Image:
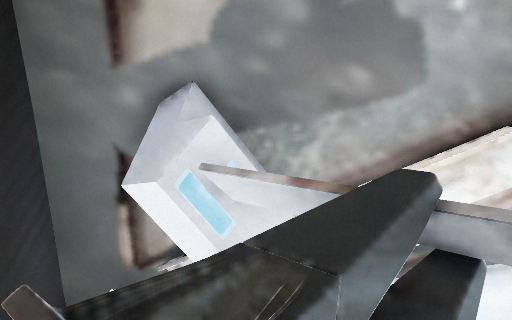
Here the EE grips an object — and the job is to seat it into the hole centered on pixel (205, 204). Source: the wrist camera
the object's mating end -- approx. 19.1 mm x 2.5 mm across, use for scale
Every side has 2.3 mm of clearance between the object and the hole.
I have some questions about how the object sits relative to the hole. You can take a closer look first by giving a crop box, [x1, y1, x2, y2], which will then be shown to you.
[140, 80, 380, 320]
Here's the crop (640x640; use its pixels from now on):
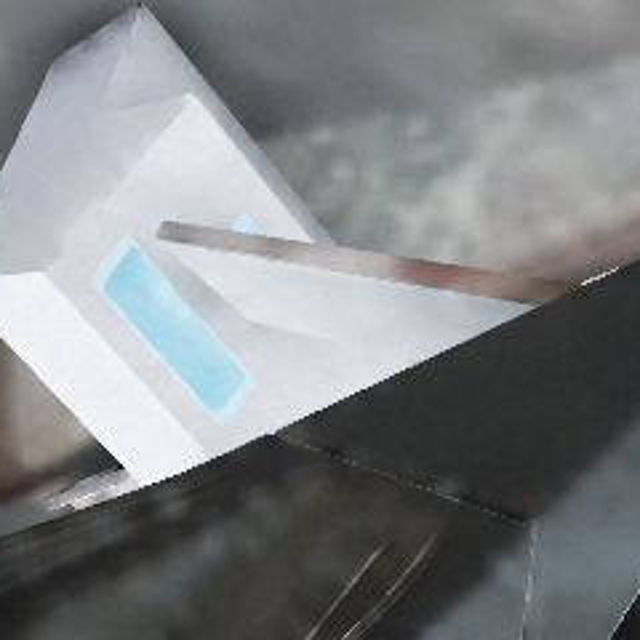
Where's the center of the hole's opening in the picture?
(175, 332)
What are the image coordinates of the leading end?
(204, 271)
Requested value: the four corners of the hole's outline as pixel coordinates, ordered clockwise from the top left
(133, 245), (247, 376), (216, 417), (99, 286)
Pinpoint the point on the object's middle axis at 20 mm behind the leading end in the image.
(301, 292)
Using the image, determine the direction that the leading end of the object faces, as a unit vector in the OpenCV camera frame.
[-0.59, -0.08, 0.80]
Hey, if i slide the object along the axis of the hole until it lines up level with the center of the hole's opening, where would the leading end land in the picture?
(170, 274)
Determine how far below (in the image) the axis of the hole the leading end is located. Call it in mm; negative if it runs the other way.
-7.2
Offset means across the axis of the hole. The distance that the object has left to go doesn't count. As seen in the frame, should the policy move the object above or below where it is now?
Below
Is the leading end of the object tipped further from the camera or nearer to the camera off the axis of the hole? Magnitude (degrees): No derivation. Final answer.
3° further
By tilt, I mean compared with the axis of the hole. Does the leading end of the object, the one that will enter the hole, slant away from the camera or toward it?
away
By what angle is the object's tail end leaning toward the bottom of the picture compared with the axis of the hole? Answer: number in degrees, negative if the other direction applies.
9
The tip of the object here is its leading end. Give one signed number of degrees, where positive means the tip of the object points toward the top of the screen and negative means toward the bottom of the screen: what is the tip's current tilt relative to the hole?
9
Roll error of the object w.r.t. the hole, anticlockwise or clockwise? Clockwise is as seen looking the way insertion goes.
Anticlockwise
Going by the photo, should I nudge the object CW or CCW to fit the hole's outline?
Nudge it 11° CW.
